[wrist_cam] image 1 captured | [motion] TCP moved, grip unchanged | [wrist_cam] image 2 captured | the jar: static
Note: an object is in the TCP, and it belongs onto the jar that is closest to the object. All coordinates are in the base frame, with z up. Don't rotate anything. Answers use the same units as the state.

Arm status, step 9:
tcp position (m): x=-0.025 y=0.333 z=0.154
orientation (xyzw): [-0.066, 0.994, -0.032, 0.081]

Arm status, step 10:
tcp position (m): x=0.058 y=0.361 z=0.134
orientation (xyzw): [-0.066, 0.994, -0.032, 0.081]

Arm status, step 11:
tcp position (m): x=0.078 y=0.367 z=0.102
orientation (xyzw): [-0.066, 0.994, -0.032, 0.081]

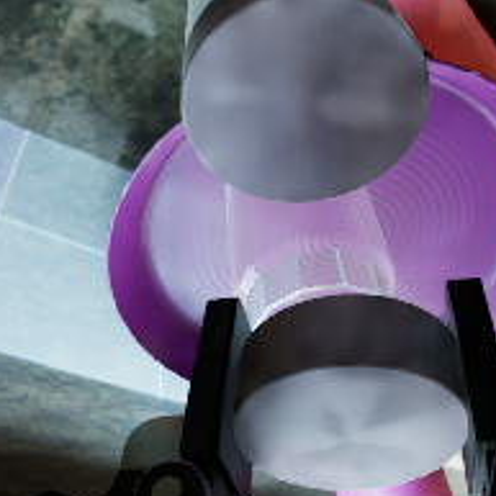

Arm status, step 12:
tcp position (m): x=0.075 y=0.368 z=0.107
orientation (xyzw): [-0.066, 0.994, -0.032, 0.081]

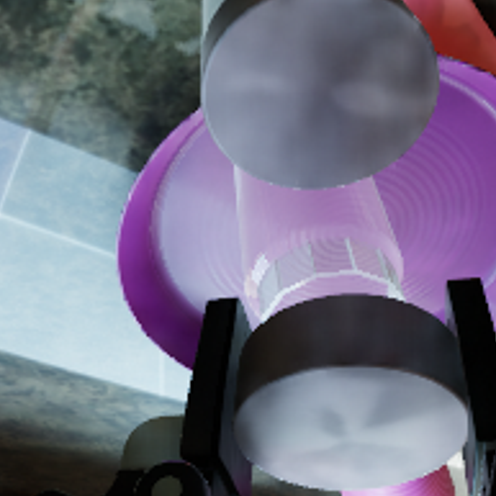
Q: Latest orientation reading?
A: [-0.066, 0.994, -0.032, 0.081]
